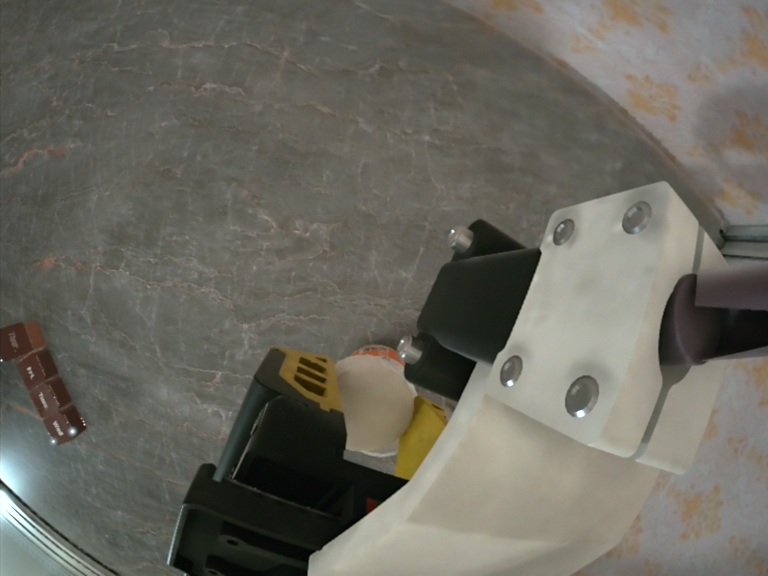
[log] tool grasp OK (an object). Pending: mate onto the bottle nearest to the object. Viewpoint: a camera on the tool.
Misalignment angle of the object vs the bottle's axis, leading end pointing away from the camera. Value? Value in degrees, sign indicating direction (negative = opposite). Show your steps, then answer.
Leading end at [361, 397]
10 mm back along its center line: [365, 406]
If it were straight, that would be at [362, 406]
The difference has a component of 0.2 px away from the camera
At about 2.07 px/mm, that's 0.2 / 2.07 = 0.1 mm
Its back end leans asin(0.1 / 10) = 1° that way, so its leading end points toward the camera
Answer: -1
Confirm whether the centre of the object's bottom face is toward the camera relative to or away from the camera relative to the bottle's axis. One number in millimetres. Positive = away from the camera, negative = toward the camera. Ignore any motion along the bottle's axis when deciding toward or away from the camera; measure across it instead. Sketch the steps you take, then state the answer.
Leading end at [361, 397], bottle at [382, 428]
Gap along the axis ≈ 8.6 mm
Pushed straight on, it lands at [361, 390]
Its miss has a component of 39.4 px toward the camera
Scale that way ≈ 1.81 px/mm
Offset = 39.4 / 1.81 = 21.8 mm
Answer: -21.8
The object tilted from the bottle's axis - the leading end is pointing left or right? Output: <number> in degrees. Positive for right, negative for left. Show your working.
Leading end at [361, 397]
10 mm back along its center line: [365, 406]
If it were straight, that would be at [362, 406]
The difference has a component of 3.3 px right
At about 2.33 px/mm, that's 3.3 / 2.33 = 1.4 mm
Its back end leans asin(1.4 / 10) = 8° that way, so its leading end points left
Answer: -8
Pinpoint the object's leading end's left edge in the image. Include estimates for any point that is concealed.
[316, 402]
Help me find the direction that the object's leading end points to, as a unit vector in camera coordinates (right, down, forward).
[-0.21, -0.12, 0.97]
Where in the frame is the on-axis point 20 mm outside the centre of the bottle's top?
[385, 449]
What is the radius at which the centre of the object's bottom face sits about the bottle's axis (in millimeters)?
23.5 mm
